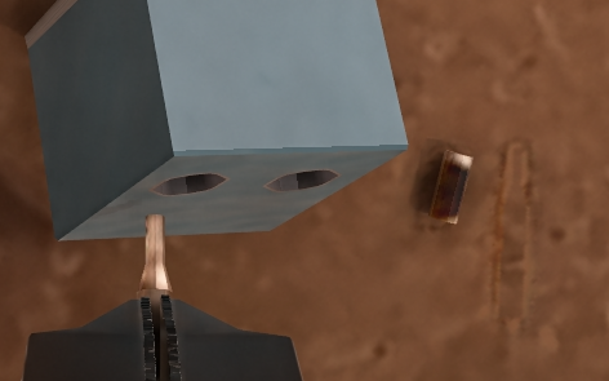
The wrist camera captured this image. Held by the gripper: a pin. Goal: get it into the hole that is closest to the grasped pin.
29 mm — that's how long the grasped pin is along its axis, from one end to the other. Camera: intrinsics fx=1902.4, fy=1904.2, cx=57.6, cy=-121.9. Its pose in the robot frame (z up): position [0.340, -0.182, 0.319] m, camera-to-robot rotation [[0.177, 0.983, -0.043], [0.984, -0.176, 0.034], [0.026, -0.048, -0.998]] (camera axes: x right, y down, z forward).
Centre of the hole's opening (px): (189, 184)
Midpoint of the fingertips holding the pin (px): (154, 315)
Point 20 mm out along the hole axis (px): (217, 345)
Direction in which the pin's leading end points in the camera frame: [0.02, -0.91, 0.41]
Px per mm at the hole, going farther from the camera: 2.0
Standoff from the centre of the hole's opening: 3 mm
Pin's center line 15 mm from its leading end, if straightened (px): (174, 336)
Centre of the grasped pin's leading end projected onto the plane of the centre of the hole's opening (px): (151, 195)

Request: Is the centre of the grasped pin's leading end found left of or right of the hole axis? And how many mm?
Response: Left, 5 mm

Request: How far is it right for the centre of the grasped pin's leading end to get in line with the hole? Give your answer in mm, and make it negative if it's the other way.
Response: 5

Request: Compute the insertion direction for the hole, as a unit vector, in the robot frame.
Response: [-0.93, 0.03, -0.36]

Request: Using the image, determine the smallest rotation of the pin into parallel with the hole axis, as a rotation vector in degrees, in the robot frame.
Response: [-3, 1, 9]

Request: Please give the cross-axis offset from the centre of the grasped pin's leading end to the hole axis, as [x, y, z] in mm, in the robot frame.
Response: [-0.9, 4.8, 2.7]

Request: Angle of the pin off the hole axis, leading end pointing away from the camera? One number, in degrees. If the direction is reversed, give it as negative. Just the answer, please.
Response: 1

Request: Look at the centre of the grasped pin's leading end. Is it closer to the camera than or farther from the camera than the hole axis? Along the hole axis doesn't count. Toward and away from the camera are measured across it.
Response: Farther

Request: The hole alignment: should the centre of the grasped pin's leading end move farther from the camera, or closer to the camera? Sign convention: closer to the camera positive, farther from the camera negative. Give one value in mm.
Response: 3

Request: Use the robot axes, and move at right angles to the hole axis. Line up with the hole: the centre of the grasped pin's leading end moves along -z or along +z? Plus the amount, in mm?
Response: +z, 3 mm

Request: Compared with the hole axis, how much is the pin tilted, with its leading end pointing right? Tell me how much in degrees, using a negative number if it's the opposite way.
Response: 9

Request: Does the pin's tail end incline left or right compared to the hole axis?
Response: Left
